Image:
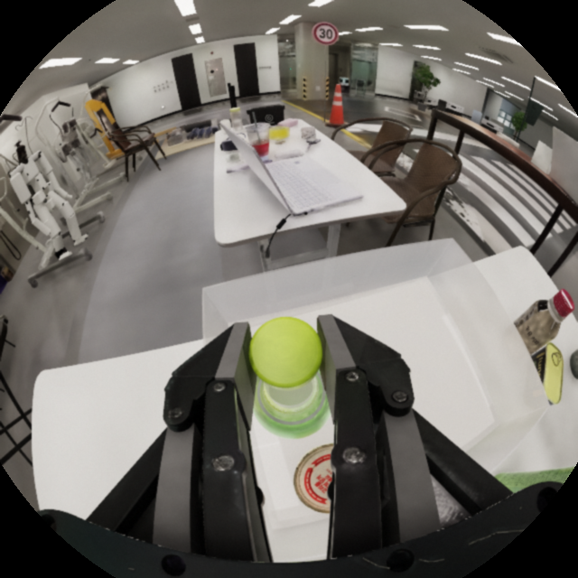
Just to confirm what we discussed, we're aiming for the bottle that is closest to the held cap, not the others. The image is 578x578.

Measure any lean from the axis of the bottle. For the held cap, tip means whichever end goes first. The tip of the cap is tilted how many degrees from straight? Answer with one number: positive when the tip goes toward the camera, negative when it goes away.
-8°
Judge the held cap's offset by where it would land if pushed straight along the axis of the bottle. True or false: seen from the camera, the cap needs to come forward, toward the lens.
True
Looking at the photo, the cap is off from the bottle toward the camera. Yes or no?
No
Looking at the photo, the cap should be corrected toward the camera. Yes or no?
Yes
